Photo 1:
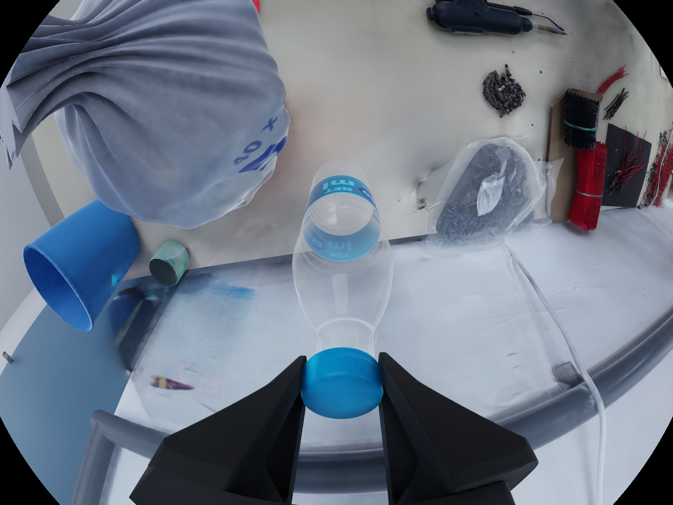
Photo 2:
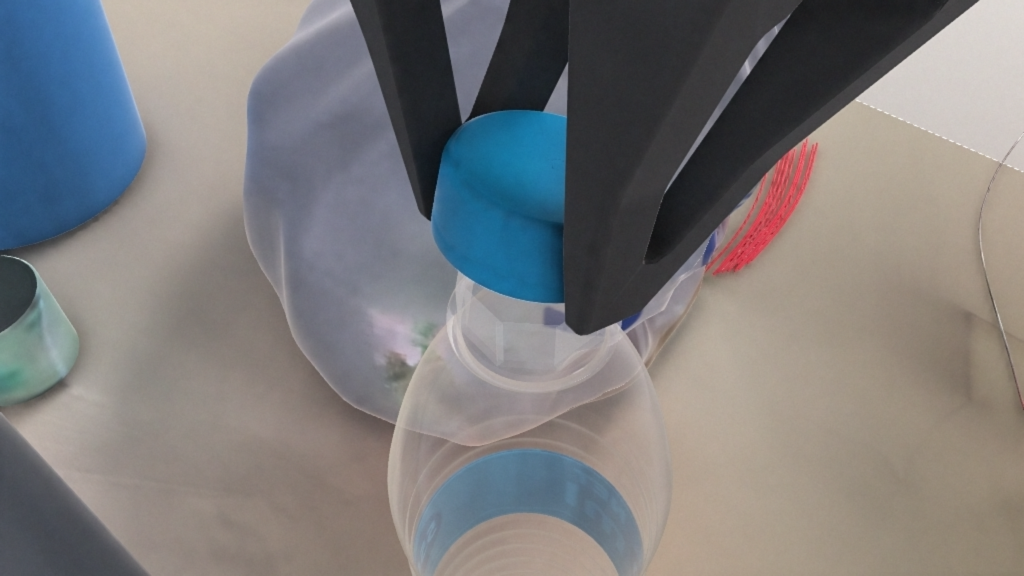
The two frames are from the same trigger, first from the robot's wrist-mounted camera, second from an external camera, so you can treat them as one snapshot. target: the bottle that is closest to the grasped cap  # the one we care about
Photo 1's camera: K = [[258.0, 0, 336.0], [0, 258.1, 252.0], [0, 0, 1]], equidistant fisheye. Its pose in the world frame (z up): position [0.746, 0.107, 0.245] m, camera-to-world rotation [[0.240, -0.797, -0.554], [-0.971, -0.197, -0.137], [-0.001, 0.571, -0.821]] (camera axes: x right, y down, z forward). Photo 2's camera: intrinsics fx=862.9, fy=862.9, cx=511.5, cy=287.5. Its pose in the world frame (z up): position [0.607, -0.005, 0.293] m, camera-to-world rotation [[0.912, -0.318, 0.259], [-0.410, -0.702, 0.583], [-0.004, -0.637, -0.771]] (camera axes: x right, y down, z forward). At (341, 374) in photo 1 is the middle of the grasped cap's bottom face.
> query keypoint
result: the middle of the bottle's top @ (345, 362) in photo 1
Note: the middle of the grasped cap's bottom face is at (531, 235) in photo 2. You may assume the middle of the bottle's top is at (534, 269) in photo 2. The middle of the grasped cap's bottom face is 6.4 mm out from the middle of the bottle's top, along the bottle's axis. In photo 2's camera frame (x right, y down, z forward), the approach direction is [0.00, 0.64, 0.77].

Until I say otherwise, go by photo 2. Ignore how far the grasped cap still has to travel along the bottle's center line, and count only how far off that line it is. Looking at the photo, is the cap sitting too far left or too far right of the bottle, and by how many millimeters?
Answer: Too far left, 1 mm

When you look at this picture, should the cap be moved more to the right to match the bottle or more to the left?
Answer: right

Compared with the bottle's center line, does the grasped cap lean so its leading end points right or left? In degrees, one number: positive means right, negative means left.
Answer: -10

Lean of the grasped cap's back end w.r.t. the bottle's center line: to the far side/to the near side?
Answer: far side

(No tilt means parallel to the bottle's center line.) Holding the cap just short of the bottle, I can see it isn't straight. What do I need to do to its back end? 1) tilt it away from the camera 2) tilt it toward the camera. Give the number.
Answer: 2

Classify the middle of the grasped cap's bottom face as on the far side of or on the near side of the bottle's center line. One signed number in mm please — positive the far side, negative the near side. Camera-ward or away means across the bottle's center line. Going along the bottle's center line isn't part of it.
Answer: 2
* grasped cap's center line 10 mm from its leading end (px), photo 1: (342, 391)
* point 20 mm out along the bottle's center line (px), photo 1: (346, 403)
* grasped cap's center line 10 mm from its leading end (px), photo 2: (543, 185)
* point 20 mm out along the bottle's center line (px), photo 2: (537, 181)
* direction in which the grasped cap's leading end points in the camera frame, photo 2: [-0.18, 0.74, 0.65]
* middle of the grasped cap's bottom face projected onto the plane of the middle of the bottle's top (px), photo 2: (530, 261)
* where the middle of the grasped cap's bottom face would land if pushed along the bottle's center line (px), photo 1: (341, 361)
